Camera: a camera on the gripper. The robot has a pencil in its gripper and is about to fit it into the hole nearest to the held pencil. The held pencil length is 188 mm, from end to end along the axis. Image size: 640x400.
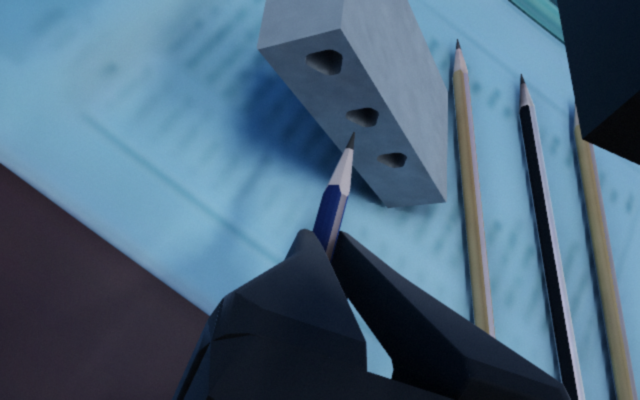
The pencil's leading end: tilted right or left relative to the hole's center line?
right

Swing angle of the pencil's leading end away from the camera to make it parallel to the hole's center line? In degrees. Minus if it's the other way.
1

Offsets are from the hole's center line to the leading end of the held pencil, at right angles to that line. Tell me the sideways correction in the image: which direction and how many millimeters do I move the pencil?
Right, 2 mm

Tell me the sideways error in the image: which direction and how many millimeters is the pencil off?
Left, 2 mm

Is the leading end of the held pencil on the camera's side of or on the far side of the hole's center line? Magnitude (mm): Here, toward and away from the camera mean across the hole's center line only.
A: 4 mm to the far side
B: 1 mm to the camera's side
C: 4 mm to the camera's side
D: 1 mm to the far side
D

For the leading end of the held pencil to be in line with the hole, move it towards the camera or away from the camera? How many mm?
towards, 1 mm
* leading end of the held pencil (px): x=354, y=132
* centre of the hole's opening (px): x=363, y=117
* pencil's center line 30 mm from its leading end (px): x=328, y=229
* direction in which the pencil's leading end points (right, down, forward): [0.25, -0.88, 0.40]

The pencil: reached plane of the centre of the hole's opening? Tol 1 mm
no
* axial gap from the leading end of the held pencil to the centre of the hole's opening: 4 mm
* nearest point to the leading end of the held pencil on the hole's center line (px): x=362, y=130
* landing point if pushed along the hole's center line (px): x=355, y=119
